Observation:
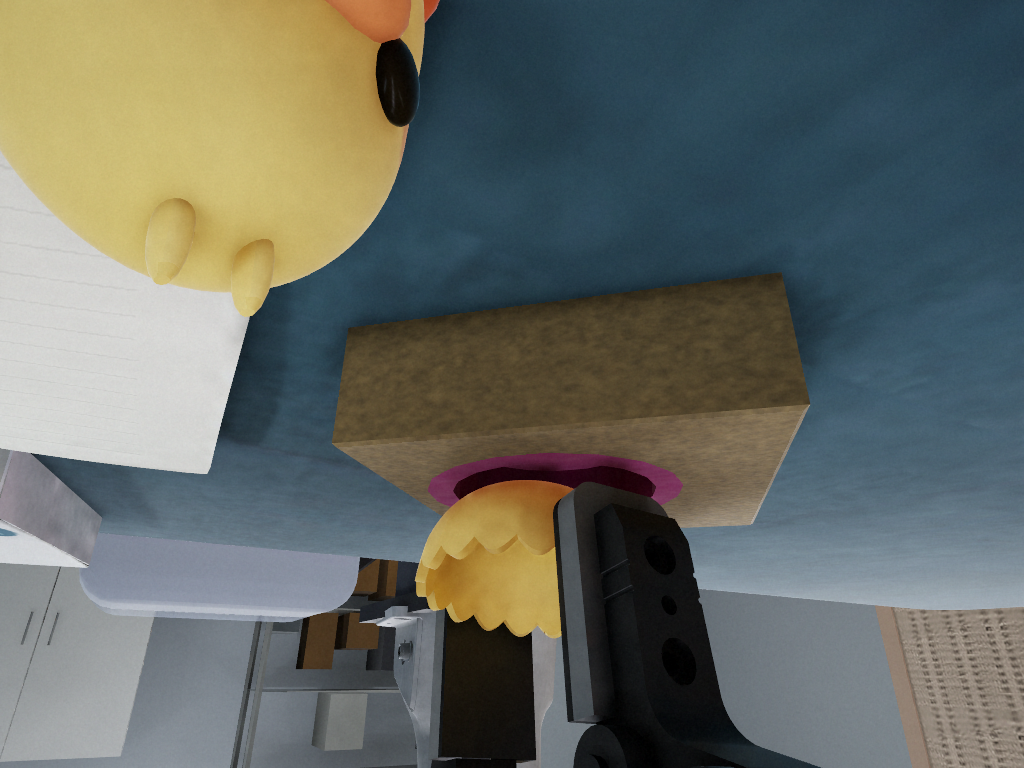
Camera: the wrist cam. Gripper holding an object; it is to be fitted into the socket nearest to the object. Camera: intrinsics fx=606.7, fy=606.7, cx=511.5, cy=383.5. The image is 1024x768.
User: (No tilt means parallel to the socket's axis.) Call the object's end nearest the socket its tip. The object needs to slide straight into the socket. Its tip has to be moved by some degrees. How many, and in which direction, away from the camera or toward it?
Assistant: 15 degrees, toward the camera.

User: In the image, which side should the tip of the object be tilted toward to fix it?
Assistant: Left

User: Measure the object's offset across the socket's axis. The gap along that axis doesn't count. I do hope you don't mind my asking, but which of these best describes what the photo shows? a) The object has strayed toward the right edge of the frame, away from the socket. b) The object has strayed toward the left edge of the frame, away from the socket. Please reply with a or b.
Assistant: b

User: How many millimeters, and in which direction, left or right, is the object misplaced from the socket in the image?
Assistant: 4.6 mm, left
